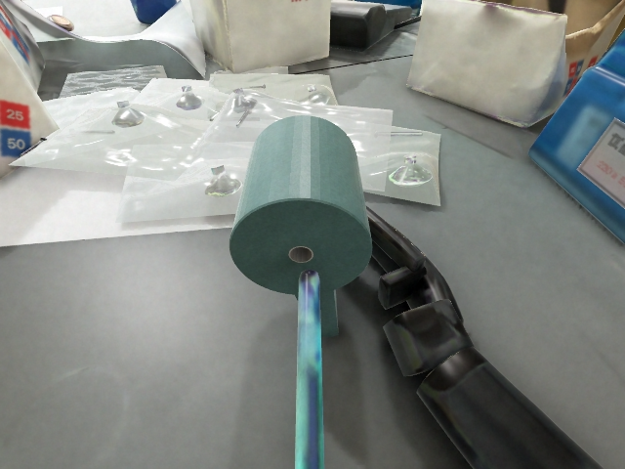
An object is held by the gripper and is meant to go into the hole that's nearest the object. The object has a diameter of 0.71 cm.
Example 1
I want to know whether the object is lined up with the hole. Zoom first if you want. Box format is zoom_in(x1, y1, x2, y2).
zoom_in(250, 220, 380, 350)
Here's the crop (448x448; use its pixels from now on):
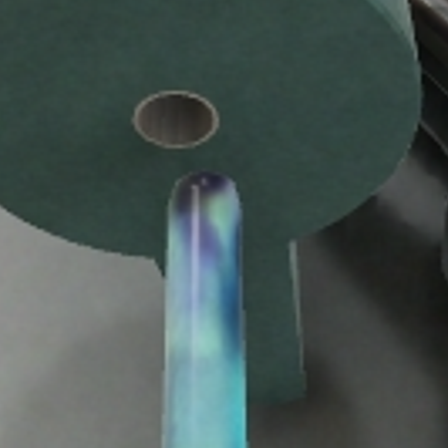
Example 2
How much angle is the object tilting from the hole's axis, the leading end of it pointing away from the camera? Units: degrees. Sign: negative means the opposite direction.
-6.0
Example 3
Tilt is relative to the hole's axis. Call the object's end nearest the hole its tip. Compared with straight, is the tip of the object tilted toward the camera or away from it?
The tip is tilted 6.0° toward the camera.
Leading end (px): [204, 185]
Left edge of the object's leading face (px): [169, 185]
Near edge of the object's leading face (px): [204, 166]
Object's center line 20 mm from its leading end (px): [204, 374]
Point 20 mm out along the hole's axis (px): [170, 279]
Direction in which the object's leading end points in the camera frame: [-0.01, -0.78, 0.63]
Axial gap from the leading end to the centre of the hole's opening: 9.1 mm
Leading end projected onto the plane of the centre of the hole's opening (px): [204, 118]
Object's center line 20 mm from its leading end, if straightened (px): [202, 363]
